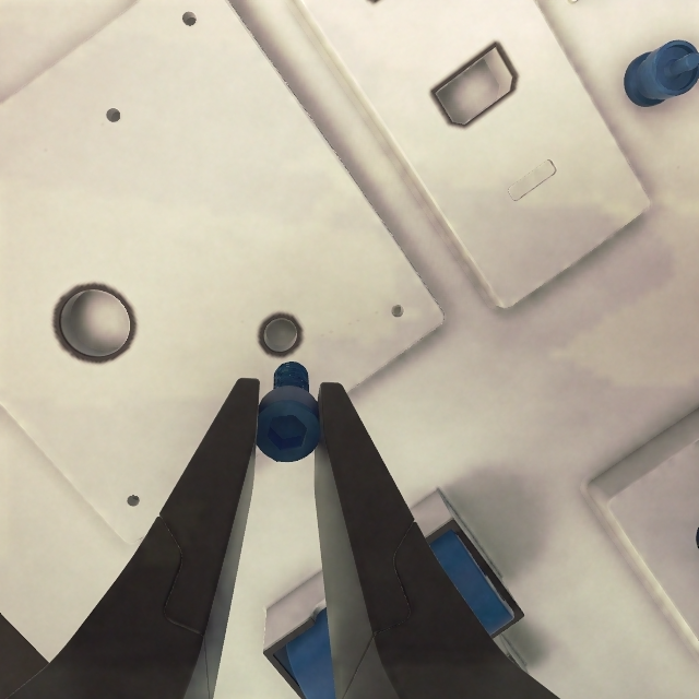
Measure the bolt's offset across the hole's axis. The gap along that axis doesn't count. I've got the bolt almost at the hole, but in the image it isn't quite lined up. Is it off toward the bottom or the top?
bottom

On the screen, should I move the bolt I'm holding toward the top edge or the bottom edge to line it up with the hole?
top

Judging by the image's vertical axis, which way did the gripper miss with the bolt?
Down

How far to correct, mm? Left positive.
3.0 mm

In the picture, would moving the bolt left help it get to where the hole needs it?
Yes

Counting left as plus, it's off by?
-3.0 mm

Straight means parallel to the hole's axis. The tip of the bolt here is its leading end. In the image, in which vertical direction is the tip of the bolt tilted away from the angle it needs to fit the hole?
Up
